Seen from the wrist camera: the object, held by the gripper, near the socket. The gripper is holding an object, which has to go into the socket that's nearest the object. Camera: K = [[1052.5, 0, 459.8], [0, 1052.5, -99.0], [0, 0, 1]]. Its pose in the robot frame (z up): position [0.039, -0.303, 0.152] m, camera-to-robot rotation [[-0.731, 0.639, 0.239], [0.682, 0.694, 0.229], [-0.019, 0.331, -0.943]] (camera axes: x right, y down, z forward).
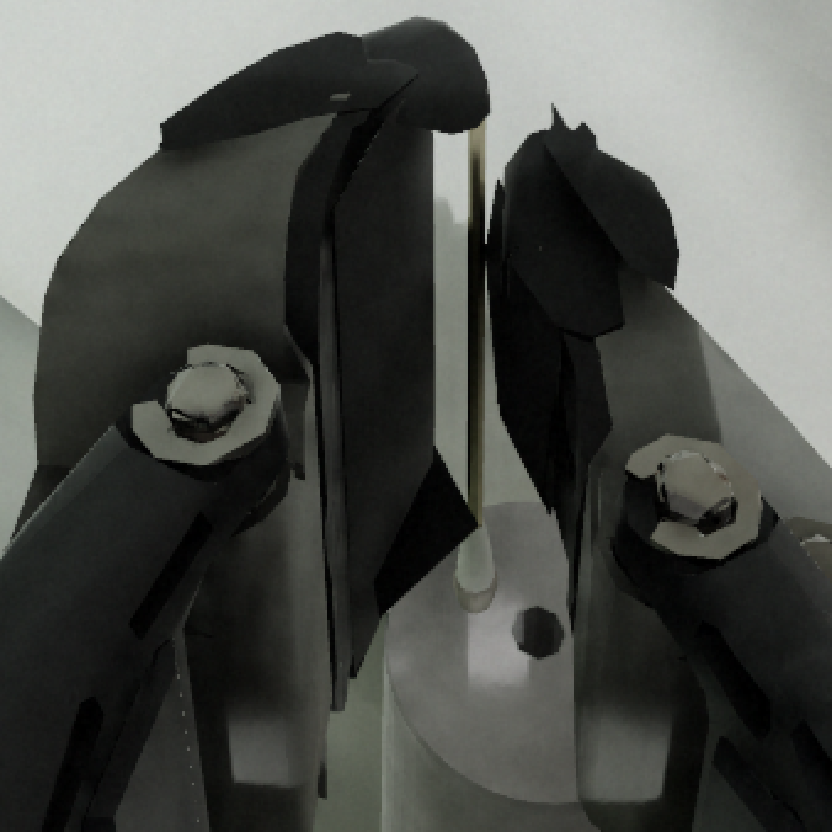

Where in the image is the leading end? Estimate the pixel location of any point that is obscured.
(475, 606)
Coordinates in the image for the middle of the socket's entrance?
(538, 632)
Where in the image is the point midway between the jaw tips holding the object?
(477, 182)
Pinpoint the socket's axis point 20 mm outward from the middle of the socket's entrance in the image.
(547, 515)
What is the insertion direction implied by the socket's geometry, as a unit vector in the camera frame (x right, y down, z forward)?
[-0.04, 0.94, 0.33]
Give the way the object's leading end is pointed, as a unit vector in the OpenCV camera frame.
[0.00, 0.97, 0.24]
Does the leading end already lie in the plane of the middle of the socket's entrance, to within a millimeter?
no
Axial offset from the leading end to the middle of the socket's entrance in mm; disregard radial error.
5 mm
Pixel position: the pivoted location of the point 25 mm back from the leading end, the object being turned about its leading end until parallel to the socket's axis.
(483, 455)
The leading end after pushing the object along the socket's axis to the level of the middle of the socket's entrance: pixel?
(473, 633)
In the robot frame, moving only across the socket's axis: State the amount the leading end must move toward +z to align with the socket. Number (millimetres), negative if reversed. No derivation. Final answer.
-1
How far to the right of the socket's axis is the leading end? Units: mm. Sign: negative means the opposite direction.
-8
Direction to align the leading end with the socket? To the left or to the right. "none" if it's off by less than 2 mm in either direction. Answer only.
right
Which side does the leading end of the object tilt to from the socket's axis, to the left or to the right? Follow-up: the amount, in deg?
2.5° right
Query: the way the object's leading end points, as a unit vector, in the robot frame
[0.68, 0.73, 0.09]
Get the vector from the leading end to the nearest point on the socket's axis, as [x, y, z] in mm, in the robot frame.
[-5.9, 5.9, -0.6]
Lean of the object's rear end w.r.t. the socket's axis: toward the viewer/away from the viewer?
away
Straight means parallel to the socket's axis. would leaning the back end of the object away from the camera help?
no
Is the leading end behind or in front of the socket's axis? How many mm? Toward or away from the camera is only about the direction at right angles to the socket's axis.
1 mm in front
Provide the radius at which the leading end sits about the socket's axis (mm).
8
